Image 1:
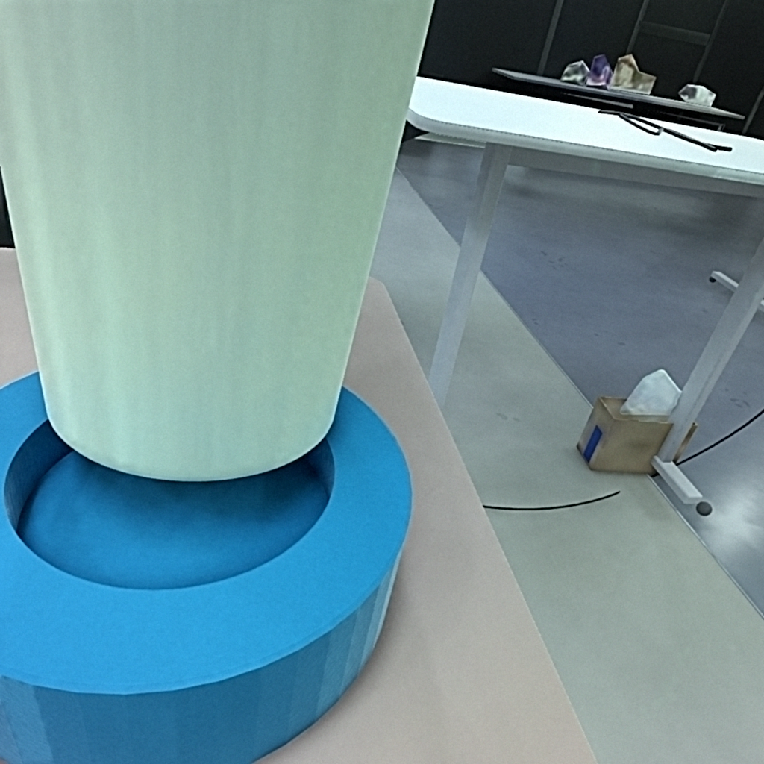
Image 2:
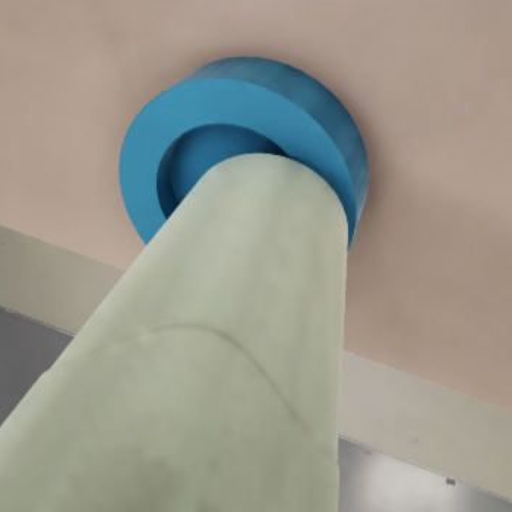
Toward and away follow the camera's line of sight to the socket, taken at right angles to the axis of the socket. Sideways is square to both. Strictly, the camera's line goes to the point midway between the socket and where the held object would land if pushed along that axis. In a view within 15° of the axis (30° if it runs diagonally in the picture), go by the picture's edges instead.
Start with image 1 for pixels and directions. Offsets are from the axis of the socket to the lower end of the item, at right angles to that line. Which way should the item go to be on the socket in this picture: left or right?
left
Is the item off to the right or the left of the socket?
It's off to the right.
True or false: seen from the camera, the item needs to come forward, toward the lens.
True
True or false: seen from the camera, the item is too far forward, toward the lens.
False
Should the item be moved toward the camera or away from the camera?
toward the camera
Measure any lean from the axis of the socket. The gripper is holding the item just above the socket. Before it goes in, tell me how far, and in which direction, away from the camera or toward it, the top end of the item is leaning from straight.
6 degrees, away from the camera
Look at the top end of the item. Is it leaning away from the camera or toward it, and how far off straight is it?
Away from the camera, 6 degrees
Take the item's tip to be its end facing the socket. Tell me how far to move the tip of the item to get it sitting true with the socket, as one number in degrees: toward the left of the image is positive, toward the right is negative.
-2°
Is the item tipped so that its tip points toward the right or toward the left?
Its tip points toward the left.
